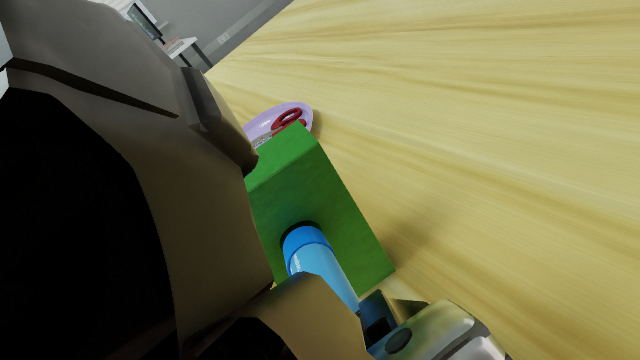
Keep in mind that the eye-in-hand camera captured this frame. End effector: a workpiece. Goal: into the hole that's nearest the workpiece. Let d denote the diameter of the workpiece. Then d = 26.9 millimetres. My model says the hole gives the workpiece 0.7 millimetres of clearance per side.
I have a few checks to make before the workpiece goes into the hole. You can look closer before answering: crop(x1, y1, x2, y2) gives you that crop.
crop(240, 190, 350, 300)
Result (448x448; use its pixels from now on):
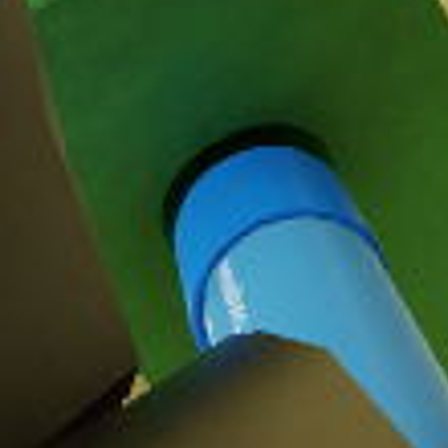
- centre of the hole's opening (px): (249, 197)
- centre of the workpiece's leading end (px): (262, 227)
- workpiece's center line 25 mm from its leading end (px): (299, 319)
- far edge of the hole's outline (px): (276, 252)
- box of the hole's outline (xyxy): [160, 123, 334, 265]
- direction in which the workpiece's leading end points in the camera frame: [-0.24, -0.25, 0.94]
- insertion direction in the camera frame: [-0.37, -0.50, 0.78]
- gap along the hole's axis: 7.3 mm
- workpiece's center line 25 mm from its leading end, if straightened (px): (325, 357)
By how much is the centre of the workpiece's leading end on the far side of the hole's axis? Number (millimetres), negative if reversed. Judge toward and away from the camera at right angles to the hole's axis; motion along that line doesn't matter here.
-0.7
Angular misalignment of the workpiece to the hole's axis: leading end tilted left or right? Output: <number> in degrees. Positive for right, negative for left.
+2
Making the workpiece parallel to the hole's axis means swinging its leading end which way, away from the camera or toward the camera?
toward
